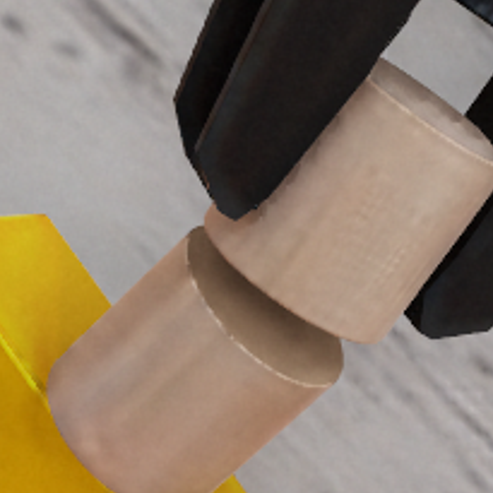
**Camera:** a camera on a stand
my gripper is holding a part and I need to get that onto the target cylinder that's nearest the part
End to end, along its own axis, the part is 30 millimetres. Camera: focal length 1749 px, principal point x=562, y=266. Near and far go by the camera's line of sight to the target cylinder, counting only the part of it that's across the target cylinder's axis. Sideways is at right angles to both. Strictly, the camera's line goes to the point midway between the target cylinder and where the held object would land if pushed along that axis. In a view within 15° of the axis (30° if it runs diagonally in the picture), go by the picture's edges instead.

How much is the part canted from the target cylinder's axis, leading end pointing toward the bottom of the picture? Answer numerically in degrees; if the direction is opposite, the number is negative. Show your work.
Leading end at x=292, y=279
30 mm back along its center line: x=422, y=100
If it were straight, that would be at x=448, y=135
The difference has a component of 43.6 px toward the top of the picture
At about 7.7 px/mm, that's 43.6 / 7.7 = 5.7 mm
Its tail end leans asin(5.7 / 30) = 11° that way, so its leading end points toward the bottom of the picture
=> 11
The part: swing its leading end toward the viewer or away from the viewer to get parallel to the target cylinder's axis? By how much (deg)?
10 degrees away
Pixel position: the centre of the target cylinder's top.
x=267, y=303
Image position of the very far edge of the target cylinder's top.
x=300, y=273
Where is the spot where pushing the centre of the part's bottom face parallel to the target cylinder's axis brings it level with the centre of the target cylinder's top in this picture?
x=267, y=303
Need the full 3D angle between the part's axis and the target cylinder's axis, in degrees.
15
